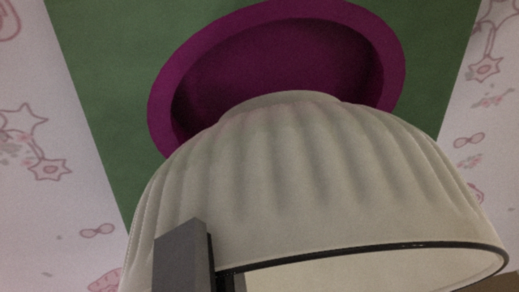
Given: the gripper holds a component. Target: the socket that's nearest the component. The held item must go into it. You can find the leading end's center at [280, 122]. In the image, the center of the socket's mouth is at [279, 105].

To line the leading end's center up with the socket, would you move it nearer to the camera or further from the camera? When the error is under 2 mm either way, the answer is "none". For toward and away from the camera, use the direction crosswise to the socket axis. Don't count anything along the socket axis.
none
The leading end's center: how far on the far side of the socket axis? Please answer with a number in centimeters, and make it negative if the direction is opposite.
0.05
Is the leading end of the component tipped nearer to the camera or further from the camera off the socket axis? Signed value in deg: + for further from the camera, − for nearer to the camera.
-14
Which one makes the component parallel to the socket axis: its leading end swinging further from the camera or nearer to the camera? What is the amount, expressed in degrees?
Further, 14°
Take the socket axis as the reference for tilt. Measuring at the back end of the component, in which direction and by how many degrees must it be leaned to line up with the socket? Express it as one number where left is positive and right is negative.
-8°
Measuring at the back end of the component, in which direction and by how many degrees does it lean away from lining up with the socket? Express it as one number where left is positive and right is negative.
+8°
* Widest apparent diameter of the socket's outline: 220 px
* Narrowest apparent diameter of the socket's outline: 146 px
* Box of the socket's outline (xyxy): [170, 17, 383, 173]
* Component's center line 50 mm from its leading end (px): [304, 261]
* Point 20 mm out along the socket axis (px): [293, 147]
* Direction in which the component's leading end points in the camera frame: [-0.14, -0.91, 0.40]
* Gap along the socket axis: 0.73 cm
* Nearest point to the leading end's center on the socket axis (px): [284, 120]
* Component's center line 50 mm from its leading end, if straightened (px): [319, 242]
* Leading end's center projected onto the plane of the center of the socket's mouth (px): [275, 107]
